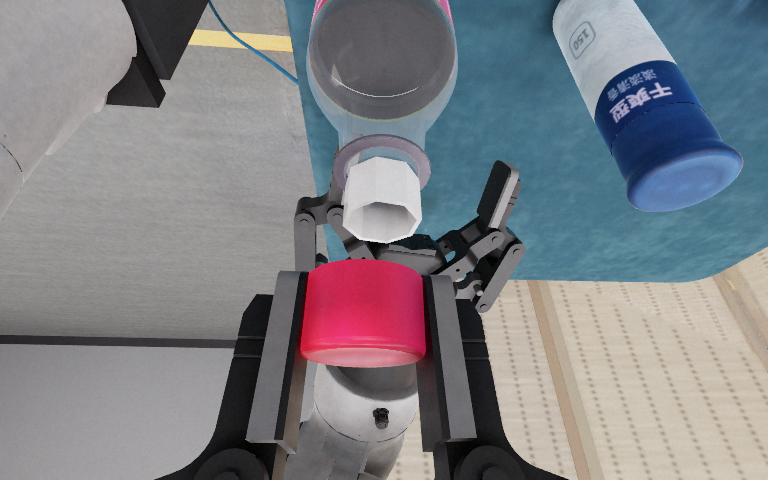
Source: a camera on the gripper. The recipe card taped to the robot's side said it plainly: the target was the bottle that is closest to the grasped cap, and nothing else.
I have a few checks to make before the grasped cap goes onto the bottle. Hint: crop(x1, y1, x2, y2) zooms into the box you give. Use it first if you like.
crop(220, 140, 560, 480)
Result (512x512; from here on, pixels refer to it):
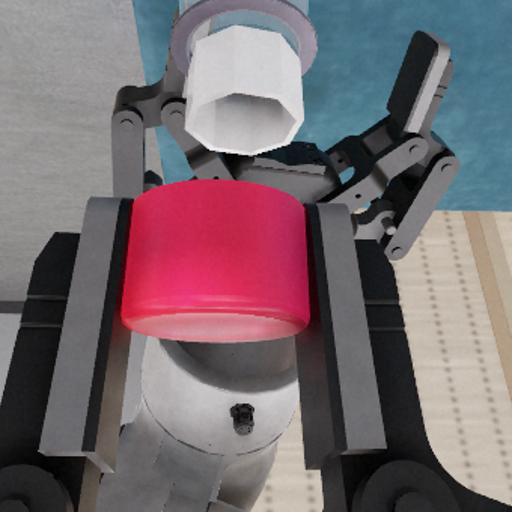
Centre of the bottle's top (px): (243, 124)
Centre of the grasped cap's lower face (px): (218, 215)
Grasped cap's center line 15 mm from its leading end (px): (215, 303)
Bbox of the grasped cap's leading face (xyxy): [131, 179, 305, 242]
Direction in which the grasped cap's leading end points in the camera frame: [0.01, -0.89, 0.46]
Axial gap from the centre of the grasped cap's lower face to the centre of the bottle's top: 23.1 mm
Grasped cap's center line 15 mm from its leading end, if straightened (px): (216, 301)
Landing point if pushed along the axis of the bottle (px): (221, 107)

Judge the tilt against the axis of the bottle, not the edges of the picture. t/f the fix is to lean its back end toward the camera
true

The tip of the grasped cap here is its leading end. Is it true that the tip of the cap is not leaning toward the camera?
No

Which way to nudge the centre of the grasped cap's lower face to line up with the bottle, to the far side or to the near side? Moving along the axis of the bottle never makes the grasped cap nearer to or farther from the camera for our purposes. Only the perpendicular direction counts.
Far side
